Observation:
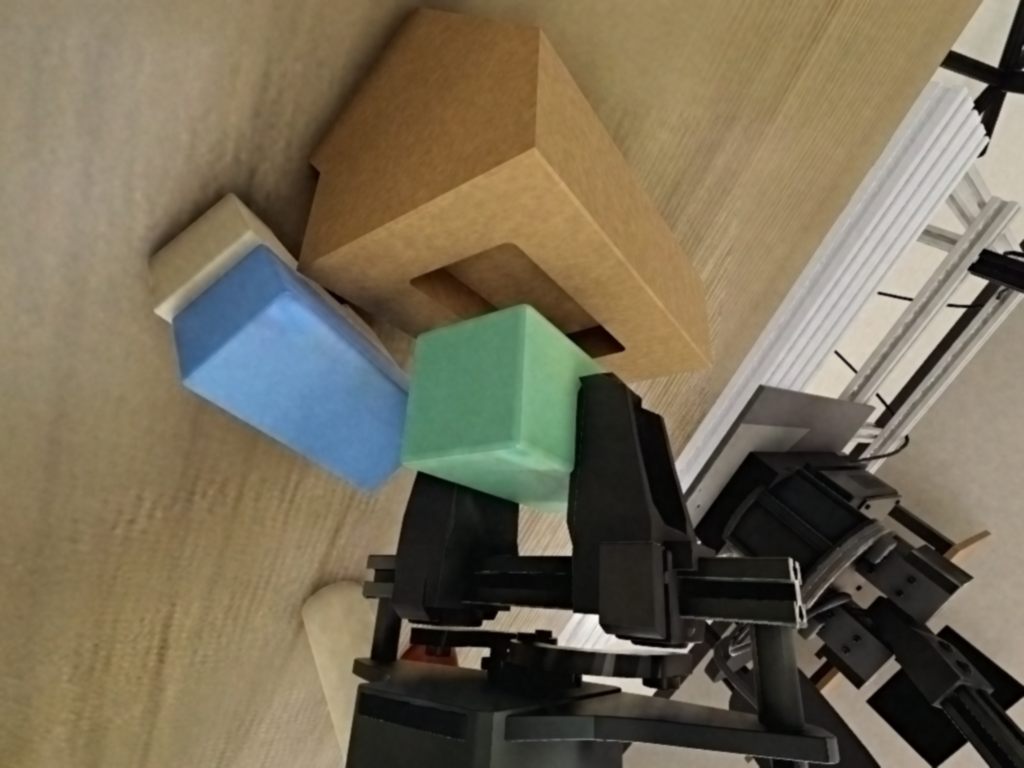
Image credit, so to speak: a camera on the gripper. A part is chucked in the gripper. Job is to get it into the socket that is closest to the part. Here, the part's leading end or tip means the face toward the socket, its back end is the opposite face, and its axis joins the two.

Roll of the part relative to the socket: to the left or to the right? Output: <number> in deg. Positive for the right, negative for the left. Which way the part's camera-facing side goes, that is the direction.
1
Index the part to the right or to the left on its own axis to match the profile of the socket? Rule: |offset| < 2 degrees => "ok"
ok
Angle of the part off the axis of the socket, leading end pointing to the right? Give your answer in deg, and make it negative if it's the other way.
0
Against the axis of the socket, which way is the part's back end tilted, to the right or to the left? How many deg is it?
0 degrees
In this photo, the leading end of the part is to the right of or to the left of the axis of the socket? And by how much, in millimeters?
right, 3.5 mm
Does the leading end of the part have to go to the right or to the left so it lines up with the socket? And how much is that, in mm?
left, 3.5 mm
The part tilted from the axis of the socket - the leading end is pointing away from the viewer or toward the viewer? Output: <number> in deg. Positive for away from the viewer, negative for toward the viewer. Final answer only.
0
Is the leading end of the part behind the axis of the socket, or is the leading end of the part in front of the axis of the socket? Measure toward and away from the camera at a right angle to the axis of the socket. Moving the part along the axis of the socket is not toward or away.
in front
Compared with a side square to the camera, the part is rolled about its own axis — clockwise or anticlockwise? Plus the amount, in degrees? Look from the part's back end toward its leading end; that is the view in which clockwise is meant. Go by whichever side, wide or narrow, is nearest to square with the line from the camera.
anticlockwise, 32 degrees
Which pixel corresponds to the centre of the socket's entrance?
(528, 319)
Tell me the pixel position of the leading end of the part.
(540, 368)
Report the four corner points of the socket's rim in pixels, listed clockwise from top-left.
(406, 281), (509, 238), (628, 350), (540, 371)
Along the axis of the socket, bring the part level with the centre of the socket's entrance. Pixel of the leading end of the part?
(541, 314)
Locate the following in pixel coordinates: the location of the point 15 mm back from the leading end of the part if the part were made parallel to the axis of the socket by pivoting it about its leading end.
(538, 426)
